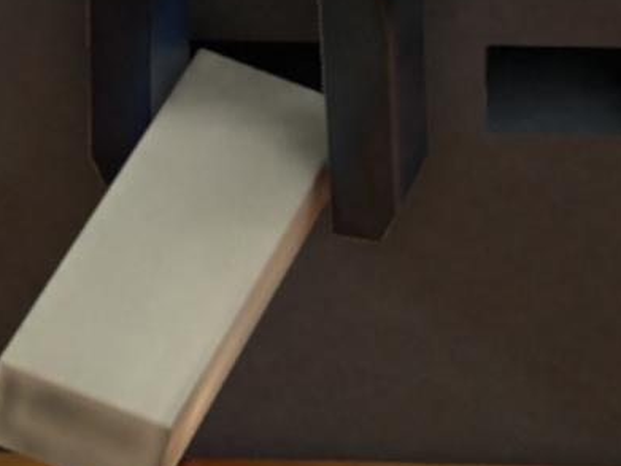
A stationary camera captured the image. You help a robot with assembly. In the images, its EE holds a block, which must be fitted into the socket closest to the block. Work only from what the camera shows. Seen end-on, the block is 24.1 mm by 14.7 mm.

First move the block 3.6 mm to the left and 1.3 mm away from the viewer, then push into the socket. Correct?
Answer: Not yet. Tilt the block's rear end 15° to the right, pivoting on its leading end. Roll it 13° anticlockwise, as seen from its rear end. Then make that move, and guide it straight in.

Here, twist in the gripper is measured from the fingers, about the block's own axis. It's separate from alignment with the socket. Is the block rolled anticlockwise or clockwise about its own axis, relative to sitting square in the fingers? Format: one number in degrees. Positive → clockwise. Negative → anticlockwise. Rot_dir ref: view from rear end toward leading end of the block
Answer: +14

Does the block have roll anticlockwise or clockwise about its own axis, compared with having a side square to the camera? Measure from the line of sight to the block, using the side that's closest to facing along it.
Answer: anticlockwise

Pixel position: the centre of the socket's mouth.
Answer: [247, 84]

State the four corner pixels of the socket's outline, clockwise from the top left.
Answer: [158, 39], [332, 42], [334, 129], [163, 126]

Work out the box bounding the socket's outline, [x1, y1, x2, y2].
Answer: [158, 39, 334, 129]

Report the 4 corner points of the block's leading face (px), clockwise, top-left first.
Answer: [200, 45], [358, 105], [337, 184], [181, 124]

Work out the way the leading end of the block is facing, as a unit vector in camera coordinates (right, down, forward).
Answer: [0.34, -0.53, 0.78]

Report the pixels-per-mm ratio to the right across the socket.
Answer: 6.9

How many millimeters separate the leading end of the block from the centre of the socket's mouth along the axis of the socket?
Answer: 8.5 mm

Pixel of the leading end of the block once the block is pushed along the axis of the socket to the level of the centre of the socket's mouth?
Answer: [272, 80]

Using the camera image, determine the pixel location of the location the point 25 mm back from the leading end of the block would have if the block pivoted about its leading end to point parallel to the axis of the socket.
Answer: [256, 222]
